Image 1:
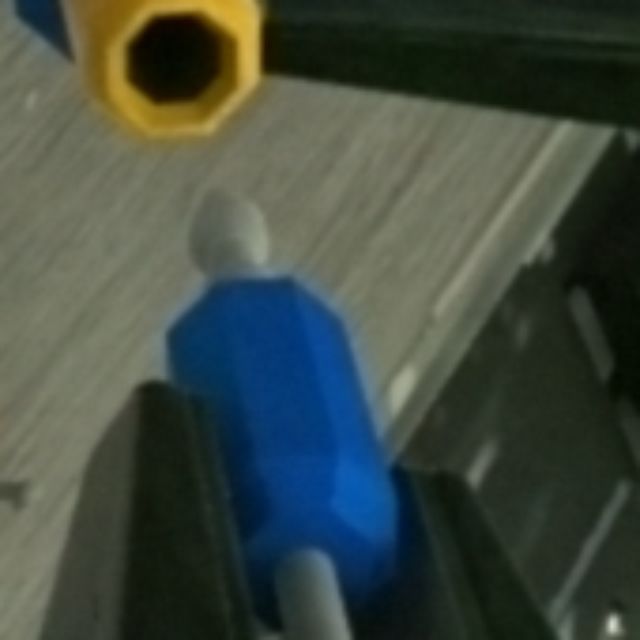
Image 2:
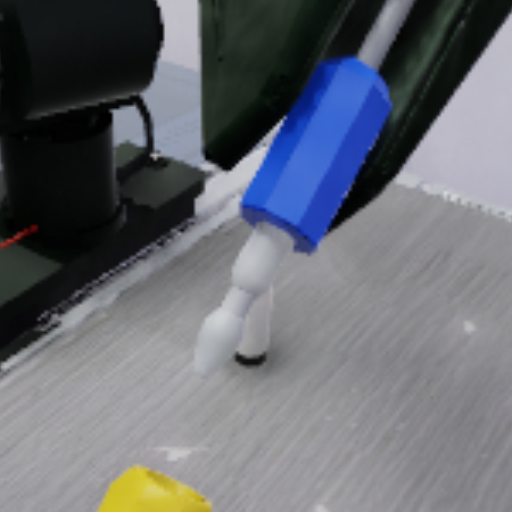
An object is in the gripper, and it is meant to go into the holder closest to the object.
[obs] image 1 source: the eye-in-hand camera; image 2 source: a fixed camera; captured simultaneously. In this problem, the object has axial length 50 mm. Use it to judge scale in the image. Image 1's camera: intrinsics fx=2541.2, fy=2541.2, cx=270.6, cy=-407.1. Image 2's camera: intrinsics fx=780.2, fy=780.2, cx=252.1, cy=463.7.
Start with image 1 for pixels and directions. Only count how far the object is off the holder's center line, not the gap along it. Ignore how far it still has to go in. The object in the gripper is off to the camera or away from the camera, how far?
Away from the camera, 3 mm.
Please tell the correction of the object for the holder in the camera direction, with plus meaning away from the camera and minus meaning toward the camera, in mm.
-3 mm
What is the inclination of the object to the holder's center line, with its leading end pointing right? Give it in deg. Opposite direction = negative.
1
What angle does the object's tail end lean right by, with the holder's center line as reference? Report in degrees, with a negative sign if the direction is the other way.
-1
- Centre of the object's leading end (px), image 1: (217, 198)
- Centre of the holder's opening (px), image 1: (176, 67)
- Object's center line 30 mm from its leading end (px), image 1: (288, 506)
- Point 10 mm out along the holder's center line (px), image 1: (195, 142)
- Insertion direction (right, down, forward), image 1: [-0.15, -0.25, 0.96]
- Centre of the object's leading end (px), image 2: (199, 376)
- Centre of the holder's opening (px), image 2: (172, 486)
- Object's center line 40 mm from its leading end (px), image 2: (382, 34)
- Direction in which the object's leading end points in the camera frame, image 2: [-0.47, 0.88, 0.02]
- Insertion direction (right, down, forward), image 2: [-0.46, 0.89, 0.03]
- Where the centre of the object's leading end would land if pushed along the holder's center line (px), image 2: (149, 473)
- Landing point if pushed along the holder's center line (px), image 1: (194, 109)
